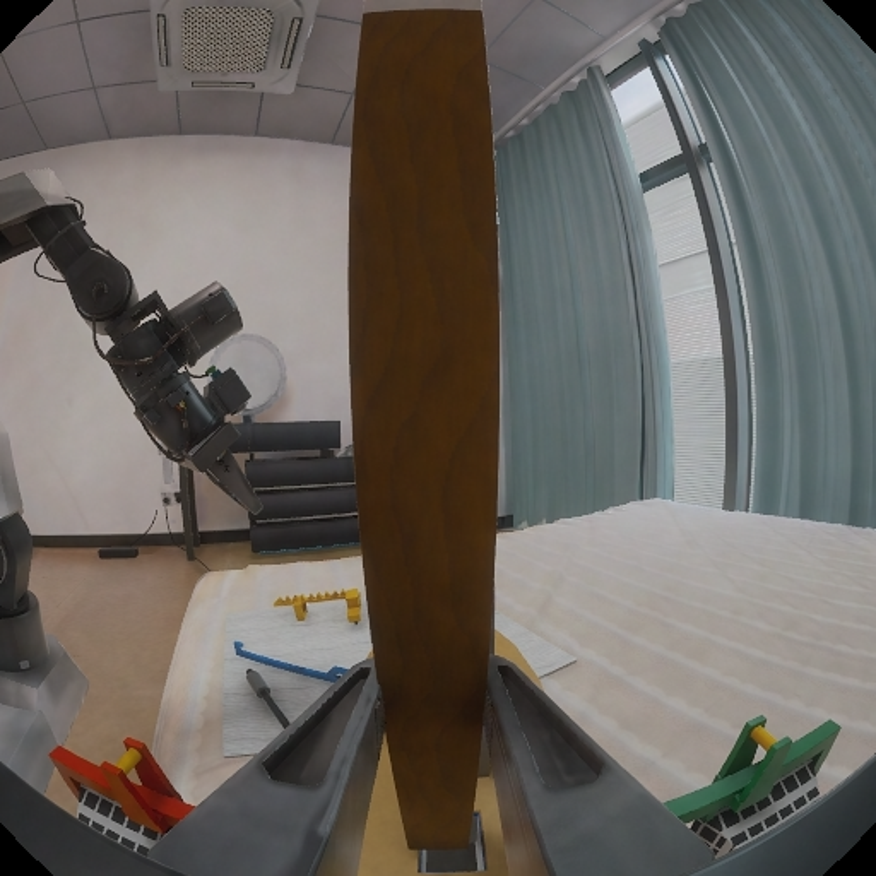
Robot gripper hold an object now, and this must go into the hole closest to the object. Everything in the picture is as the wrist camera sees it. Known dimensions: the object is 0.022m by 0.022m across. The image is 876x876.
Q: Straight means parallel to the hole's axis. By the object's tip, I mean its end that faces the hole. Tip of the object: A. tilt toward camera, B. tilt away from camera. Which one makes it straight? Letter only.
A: A
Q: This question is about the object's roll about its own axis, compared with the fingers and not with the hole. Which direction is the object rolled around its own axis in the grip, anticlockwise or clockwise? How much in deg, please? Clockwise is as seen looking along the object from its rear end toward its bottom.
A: 0°
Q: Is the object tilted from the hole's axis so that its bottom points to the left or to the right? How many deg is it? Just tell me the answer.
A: Left, 1°
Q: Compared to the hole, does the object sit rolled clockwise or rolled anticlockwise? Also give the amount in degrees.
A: 0°
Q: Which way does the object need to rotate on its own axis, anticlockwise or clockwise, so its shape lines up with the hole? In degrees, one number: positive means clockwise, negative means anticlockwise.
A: 0
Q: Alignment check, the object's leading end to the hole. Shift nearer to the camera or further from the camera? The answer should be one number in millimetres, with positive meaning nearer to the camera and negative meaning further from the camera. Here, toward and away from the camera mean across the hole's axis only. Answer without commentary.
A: 5.0
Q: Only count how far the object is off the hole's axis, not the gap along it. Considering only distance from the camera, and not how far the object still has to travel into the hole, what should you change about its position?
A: Move it closer to the camera
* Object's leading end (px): [438, 827]
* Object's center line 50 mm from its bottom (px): [436, 771]
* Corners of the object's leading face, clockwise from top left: [410, 806], [464, 805], [467, 849], [409, 850]
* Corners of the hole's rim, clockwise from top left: [420, 812], [480, 810], [487, 870], [418, 872]
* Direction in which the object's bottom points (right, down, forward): [0.01, 0.98, 0.21]
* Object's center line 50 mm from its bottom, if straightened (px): [434, 750]
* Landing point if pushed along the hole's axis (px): [438, 831]
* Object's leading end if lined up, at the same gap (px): [451, 837]
